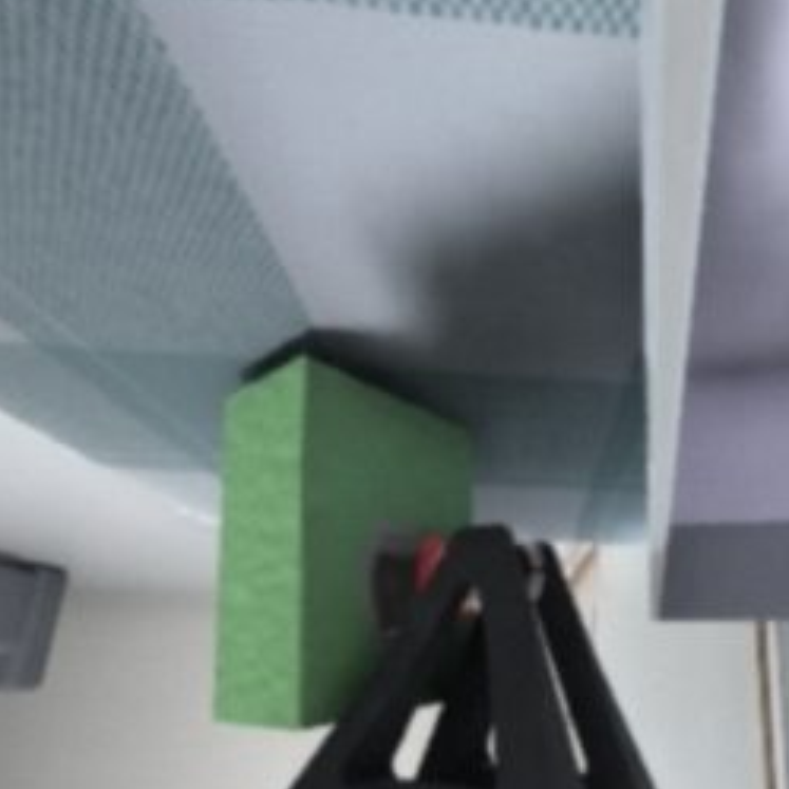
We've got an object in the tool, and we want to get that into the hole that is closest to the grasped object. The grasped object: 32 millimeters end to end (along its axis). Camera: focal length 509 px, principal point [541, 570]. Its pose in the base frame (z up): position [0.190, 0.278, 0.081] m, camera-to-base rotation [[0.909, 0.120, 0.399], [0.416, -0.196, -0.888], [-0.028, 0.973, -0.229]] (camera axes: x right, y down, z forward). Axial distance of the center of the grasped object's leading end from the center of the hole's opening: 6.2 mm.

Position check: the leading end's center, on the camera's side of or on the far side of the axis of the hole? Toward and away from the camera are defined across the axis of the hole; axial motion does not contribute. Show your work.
Leading end at [443, 580], hole at [410, 584]
Gap along the axis ≈ 6.2 mm
Pushed straight in, it lands at [426, 582]
Its miss has a component of 16.7 px away from the camera
Scale that way ≈ 2.71 px/mm
Offset = 16.7 / 2.71 = 6.2 mm
Answer: Far side

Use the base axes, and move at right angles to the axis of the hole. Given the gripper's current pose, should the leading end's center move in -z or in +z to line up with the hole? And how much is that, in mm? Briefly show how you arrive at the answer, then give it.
Move down in the image ≈ -0.2 mm, along [0.23, -0.15, 0.96]
Move away from the camera ≈ -6.2 mm, along [0.81, -0.51, -0.28]
z: -0.2 × 0.96 + -6.2 × -0.28 = 1.5 mm
Answer: 1.5 mm +z

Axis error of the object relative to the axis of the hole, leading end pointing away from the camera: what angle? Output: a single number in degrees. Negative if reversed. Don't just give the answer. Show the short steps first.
If it were straight, the object would be seen about 46° from end-on
It's seen about 46° from end-on
Its back end leans 46 - 46 = 0°
Answer: 0

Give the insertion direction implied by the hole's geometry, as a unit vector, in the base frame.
[-0.53, -0.85, 0.00]

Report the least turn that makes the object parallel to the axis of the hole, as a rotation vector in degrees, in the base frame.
[0, 0, 0]

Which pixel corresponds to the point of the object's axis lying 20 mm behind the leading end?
[500, 573]

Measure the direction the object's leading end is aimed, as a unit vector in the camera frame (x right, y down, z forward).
[-0.83, 0.10, 0.54]

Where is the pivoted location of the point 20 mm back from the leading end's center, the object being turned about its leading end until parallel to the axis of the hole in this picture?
[501, 573]
